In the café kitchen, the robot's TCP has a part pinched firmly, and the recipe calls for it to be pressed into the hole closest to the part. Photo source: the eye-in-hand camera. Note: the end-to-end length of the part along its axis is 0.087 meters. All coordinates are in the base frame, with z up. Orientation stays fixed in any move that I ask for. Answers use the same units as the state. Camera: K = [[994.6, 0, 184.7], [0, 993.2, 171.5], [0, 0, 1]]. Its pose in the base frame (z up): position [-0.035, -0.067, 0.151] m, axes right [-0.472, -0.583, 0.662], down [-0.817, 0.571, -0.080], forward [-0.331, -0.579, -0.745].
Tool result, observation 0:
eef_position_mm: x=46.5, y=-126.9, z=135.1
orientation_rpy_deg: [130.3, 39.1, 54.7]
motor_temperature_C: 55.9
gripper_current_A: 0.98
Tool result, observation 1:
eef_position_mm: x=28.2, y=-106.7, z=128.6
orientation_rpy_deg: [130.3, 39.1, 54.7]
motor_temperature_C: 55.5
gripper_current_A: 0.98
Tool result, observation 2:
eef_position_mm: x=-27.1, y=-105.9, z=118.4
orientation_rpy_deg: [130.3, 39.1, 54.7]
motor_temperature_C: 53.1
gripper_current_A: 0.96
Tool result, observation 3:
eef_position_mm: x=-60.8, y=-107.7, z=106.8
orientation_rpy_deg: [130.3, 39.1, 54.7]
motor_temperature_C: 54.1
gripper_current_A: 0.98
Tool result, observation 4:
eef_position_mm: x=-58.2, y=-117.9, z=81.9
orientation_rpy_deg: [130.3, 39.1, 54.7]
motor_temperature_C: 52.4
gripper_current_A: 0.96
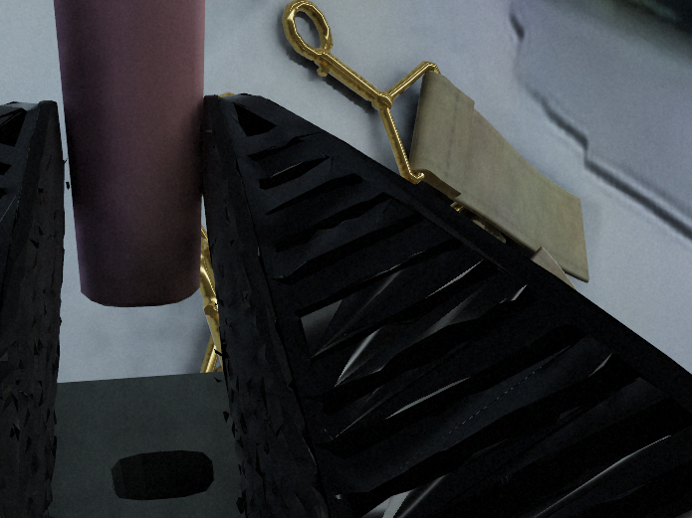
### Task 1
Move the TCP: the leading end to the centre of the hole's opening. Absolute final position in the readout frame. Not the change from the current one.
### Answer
x=-86.5, y=-117.1, z=64.9
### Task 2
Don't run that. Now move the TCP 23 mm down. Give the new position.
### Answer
x=-58.2, y=-117.9, z=58.9
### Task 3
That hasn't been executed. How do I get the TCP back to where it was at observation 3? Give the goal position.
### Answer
x=-60.8, y=-107.7, z=106.8
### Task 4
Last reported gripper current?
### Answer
0.96 A
